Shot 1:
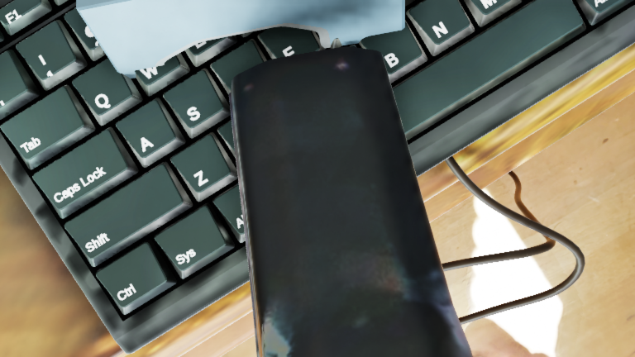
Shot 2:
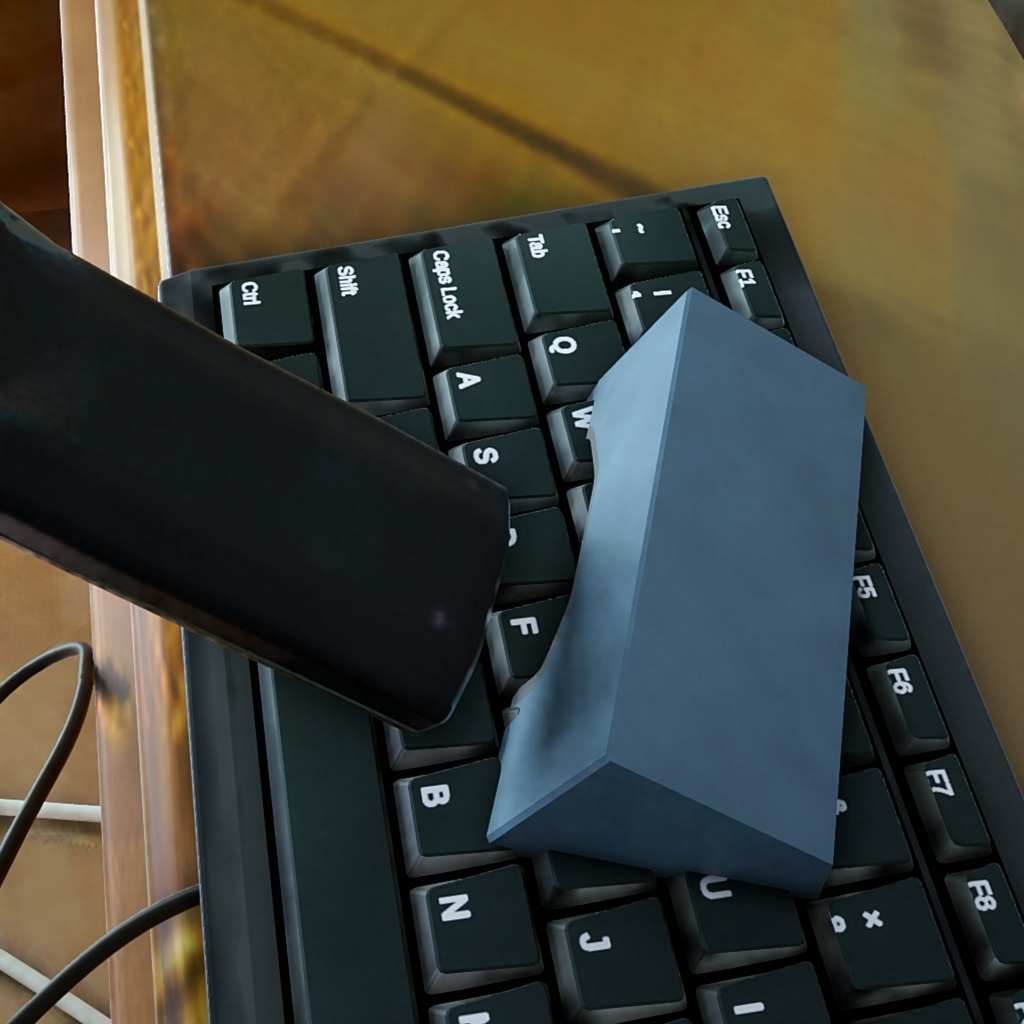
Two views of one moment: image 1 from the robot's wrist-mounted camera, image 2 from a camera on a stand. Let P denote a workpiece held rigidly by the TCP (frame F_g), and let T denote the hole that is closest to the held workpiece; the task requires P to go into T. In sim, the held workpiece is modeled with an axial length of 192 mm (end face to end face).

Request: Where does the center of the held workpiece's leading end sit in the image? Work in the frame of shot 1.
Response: (302, 63)

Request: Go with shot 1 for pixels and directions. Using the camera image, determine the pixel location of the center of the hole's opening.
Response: (237, 54)

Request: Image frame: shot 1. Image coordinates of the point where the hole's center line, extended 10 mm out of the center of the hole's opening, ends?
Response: (240, 77)

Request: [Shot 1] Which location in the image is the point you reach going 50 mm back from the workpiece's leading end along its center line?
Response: (324, 196)

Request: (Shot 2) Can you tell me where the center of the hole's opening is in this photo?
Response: (558, 547)

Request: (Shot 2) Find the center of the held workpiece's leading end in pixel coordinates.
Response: (484, 602)

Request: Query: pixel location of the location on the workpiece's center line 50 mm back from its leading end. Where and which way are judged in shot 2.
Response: (216, 457)

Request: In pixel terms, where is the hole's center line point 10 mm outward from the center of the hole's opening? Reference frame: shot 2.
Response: (510, 523)

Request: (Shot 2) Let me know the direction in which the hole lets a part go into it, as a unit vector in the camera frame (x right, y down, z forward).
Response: [0.85, 0.44, 0.28]

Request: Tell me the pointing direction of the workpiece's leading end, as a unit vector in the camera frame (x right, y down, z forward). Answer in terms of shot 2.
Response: [0.82, 0.47, 0.33]

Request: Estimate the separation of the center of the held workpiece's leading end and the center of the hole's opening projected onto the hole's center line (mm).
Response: 13 mm

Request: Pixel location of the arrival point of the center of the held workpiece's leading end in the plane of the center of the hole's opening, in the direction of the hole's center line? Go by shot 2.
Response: (549, 634)

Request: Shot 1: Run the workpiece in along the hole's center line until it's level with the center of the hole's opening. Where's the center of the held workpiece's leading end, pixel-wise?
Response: (297, 34)

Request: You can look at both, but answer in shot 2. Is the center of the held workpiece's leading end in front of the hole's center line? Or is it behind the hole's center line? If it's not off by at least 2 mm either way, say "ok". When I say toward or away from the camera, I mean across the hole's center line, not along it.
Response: In front

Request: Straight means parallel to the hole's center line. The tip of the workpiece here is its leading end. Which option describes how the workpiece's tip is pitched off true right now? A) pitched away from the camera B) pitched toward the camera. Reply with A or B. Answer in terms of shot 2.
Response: A

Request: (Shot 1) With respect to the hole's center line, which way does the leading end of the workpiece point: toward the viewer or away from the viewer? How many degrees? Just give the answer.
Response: Away, 3.7 degrees

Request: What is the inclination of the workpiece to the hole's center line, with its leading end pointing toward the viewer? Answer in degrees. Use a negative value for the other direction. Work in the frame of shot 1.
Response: -3.7

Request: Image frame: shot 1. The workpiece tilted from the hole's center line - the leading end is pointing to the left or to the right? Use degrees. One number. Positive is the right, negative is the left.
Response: +0.5
